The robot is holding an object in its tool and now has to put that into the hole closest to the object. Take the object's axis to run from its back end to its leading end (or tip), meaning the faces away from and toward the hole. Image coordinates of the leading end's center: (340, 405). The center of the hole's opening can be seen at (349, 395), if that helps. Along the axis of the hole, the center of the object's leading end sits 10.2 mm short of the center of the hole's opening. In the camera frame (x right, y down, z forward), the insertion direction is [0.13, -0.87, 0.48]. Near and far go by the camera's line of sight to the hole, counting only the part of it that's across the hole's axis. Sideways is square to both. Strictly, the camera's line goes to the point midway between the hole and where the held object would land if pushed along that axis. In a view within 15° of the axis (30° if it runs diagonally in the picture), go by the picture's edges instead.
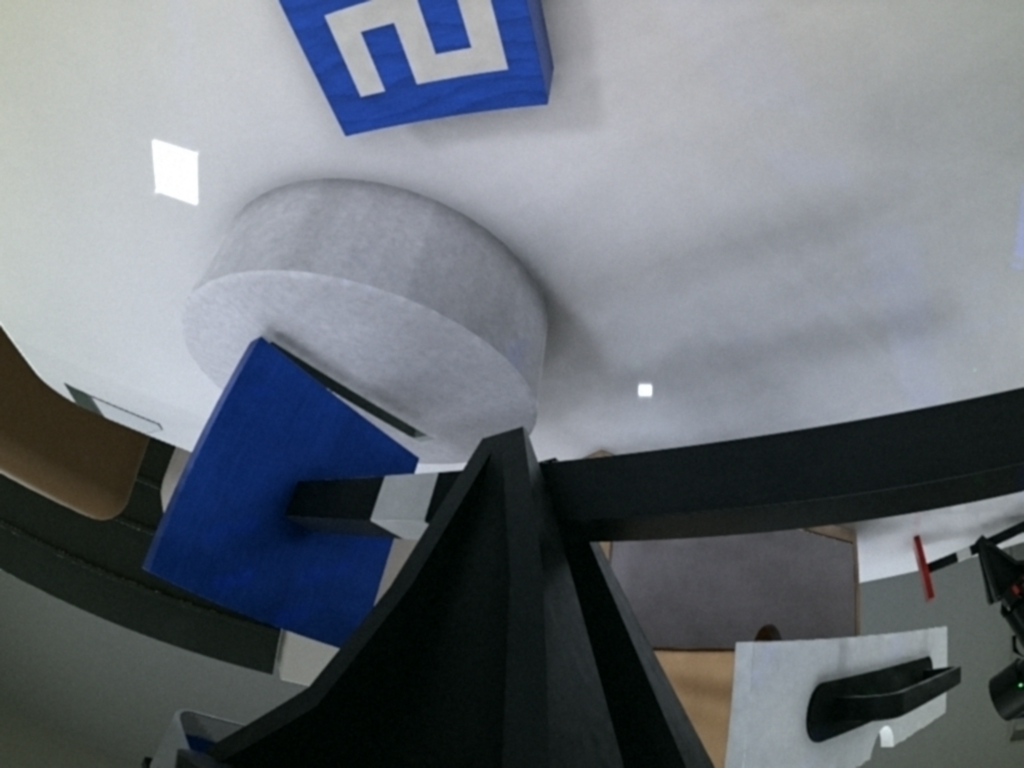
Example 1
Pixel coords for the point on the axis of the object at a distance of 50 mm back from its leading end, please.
(286, 541)

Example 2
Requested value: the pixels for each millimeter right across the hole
2.6

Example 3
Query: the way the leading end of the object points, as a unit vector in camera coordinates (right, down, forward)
[0.20, -0.81, 0.55]

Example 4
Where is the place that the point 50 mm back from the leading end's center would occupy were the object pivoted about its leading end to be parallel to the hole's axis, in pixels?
(302, 548)

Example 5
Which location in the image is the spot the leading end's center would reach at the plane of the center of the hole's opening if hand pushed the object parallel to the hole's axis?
(348, 379)

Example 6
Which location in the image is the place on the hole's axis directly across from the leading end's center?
(342, 420)

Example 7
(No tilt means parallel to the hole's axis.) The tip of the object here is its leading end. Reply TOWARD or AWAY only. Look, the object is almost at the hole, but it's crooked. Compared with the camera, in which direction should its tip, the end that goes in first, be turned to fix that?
TOWARD

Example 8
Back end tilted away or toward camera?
toward

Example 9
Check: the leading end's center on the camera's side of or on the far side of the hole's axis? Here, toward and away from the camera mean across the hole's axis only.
camera's side

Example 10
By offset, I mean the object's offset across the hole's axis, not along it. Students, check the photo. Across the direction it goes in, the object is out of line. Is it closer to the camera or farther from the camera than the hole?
Closer

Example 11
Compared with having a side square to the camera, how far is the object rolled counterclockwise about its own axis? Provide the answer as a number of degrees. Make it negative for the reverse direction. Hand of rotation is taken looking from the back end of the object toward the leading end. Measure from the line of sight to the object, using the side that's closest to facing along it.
-29

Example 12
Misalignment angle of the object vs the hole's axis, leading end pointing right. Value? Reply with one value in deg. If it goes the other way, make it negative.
6

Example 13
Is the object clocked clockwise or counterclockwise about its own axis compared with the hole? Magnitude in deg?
clockwise, 1°

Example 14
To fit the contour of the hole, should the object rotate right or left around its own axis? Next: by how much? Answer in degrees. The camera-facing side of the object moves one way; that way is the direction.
left, 1°
